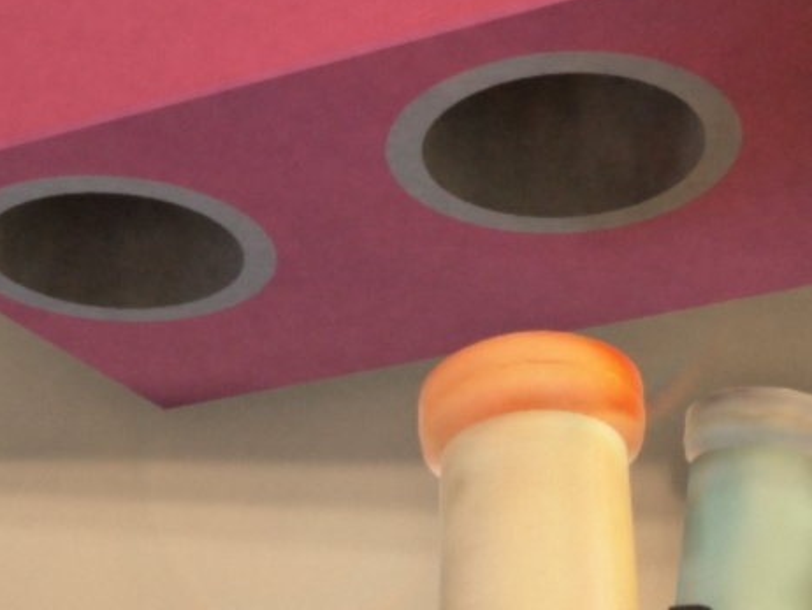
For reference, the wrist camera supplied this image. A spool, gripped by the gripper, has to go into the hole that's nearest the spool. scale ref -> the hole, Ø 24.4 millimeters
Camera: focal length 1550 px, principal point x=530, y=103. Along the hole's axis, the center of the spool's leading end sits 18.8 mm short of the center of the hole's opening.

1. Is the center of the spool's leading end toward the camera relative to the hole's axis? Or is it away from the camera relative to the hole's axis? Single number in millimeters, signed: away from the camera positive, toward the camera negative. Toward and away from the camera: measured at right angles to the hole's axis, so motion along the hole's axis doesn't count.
6.2
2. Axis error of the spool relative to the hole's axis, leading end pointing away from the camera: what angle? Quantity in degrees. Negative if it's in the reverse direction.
12
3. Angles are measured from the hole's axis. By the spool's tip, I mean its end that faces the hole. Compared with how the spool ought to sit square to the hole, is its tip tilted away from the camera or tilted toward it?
Away from the camera
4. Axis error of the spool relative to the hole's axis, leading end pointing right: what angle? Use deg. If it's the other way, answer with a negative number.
-1
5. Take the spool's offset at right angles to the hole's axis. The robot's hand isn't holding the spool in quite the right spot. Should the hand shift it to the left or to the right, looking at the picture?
It should shift it to the right.
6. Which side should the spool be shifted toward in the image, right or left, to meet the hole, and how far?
Right, 3.5 mm
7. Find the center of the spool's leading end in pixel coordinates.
x=530, y=387
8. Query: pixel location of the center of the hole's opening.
x=563, y=150
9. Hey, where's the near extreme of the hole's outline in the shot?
x=562, y=71
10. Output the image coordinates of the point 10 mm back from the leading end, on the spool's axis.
x=534, y=496
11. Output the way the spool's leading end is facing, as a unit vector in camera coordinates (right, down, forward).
[-0.03, -0.72, 0.69]
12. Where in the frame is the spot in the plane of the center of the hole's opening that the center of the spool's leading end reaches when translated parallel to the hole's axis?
x=524, y=187
